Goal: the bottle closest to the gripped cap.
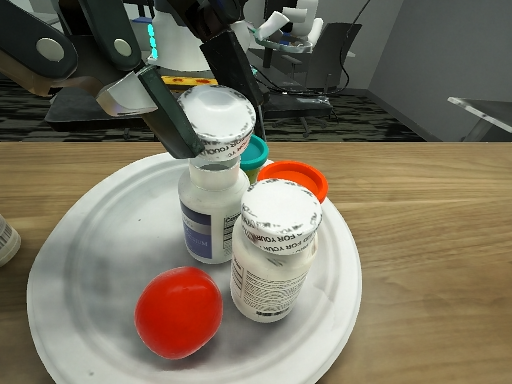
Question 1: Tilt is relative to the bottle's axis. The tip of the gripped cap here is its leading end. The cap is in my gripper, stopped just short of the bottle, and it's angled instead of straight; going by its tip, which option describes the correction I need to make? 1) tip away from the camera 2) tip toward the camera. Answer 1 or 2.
2
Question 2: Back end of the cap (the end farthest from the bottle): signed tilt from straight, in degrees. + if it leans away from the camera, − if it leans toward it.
-20°
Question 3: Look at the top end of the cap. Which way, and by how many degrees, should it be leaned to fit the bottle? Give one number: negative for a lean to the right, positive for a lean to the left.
+4°
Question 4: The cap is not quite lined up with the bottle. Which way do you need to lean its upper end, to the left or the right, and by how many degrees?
To the left, 4°
